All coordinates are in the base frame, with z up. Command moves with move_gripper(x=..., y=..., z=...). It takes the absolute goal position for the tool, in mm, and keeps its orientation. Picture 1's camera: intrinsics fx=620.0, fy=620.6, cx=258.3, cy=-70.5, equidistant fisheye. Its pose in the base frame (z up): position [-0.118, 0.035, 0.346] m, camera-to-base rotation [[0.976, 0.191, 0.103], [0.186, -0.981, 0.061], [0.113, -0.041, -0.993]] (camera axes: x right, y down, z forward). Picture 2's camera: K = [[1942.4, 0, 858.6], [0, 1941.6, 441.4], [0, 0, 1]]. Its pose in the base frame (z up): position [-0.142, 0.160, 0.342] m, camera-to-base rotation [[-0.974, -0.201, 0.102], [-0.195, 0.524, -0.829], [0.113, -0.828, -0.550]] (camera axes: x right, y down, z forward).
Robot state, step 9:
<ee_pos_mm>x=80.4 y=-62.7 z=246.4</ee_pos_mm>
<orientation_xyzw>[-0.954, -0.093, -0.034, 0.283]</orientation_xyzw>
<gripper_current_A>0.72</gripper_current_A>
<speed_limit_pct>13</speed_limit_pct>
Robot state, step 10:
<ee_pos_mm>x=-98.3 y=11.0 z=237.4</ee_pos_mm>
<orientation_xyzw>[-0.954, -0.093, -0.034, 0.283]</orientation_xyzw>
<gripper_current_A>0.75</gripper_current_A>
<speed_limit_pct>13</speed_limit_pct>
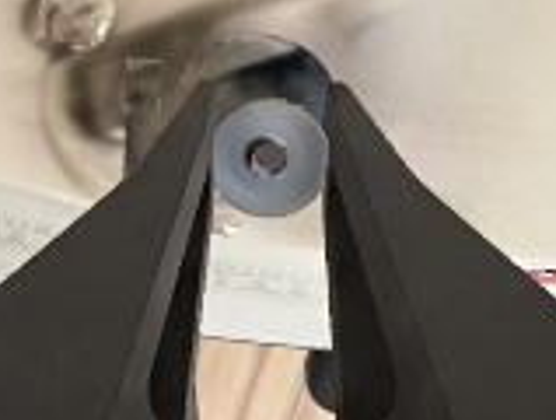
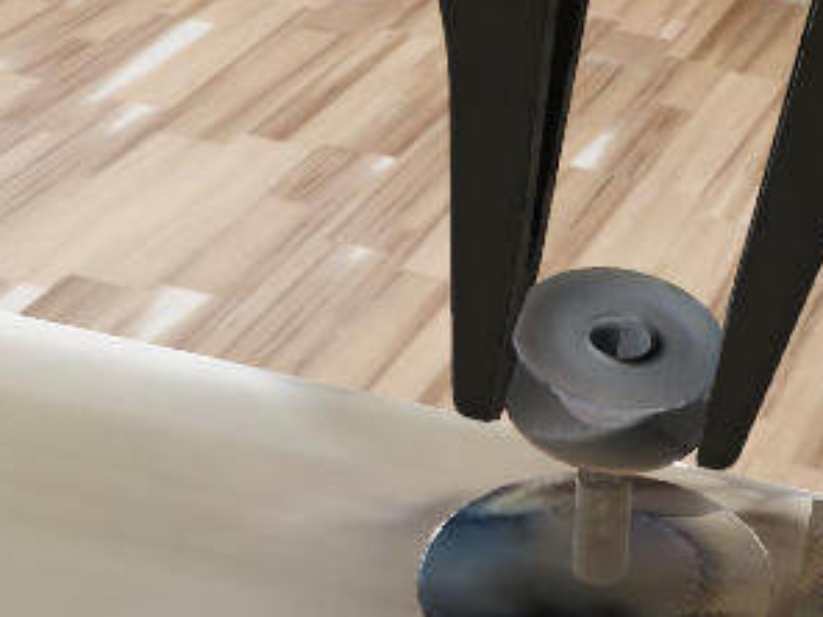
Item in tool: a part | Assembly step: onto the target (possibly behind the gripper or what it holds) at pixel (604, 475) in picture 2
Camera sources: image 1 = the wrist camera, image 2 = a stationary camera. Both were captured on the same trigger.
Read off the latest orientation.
[-0.954, -0.093, -0.034, 0.283]
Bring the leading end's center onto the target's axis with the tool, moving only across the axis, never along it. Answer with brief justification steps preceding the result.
Now at x=-98.3 y=11.0 z=237.4
Move by x=-0.3 y=0.8 z=0.0
x: -98.3 - 0.3 = -98.6
y: 11.0 + 0.8 = 11.8
z: 237.4 + 0.0 = 237.4
Answer: move_gripper(x=-98.6, y=11.8, z=237.4)
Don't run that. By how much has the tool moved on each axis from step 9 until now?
x=-178.7 y=73.7 z=-9.0
